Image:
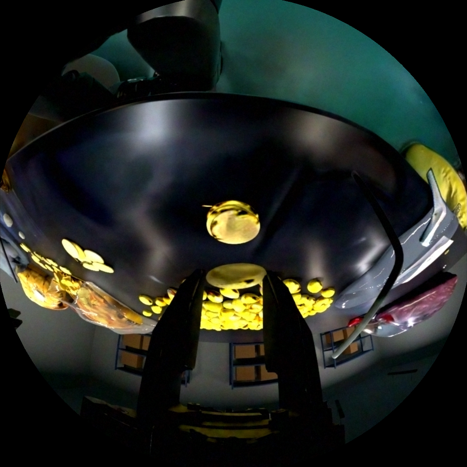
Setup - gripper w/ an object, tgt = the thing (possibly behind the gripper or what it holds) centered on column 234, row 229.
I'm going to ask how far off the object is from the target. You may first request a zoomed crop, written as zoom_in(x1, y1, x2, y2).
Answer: zoom_in(170, 190, 310, 330)
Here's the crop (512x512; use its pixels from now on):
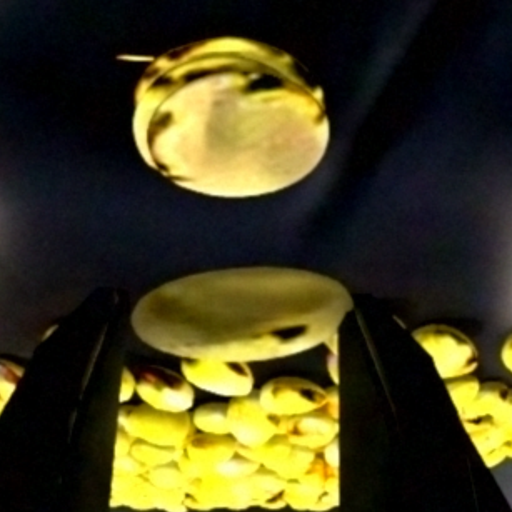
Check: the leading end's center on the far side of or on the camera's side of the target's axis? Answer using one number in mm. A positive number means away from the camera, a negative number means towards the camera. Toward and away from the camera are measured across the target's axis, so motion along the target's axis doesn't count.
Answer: 0
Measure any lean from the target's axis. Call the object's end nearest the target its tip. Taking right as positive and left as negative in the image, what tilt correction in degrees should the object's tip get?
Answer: 3°
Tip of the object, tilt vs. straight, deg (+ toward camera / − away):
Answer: 4°
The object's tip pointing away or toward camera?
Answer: toward
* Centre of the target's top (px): (236, 145)
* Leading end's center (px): (241, 309)
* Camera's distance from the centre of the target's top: 11.0 cm
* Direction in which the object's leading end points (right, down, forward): [-0.06, -0.80, 0.60]
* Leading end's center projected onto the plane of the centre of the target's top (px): (238, 143)
